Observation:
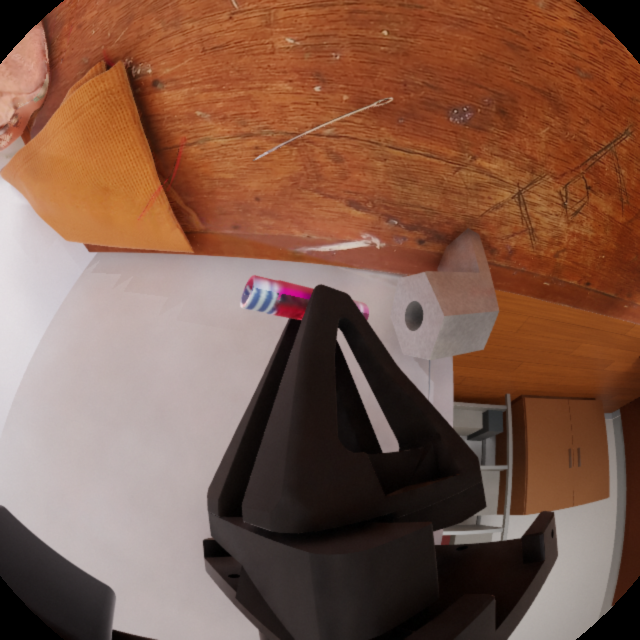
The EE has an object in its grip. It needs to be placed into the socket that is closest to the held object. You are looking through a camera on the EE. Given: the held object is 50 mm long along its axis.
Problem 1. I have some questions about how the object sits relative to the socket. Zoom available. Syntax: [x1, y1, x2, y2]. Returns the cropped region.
[250, 160, 520, 430]
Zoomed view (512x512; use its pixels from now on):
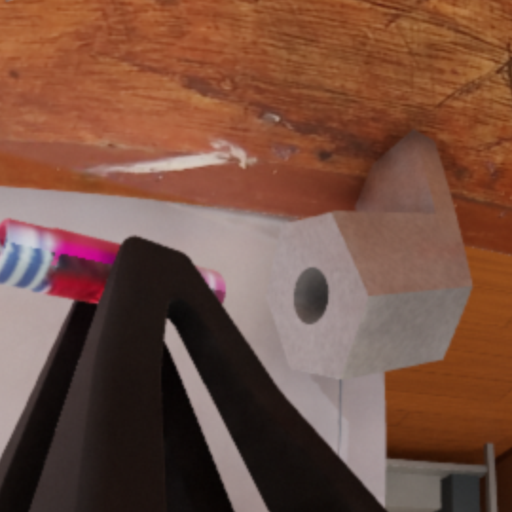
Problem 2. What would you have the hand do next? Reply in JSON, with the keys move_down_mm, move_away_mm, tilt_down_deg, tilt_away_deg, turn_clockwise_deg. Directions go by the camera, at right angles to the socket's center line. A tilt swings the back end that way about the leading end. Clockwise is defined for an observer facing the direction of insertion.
{"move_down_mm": 2.0, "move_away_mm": 2.9, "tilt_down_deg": 12, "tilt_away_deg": 18, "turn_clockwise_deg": 0}
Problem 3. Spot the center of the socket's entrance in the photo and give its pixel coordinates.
(310, 296)
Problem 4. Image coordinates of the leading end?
(207, 295)
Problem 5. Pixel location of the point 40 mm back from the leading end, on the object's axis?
(44, 259)
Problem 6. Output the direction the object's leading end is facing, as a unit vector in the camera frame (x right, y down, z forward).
[0.82, 0.16, 0.55]
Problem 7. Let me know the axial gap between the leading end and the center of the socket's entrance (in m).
0.030 m
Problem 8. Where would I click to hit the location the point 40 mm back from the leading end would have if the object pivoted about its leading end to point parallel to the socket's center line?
(26, 309)
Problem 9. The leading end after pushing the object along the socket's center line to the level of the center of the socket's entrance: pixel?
(316, 287)
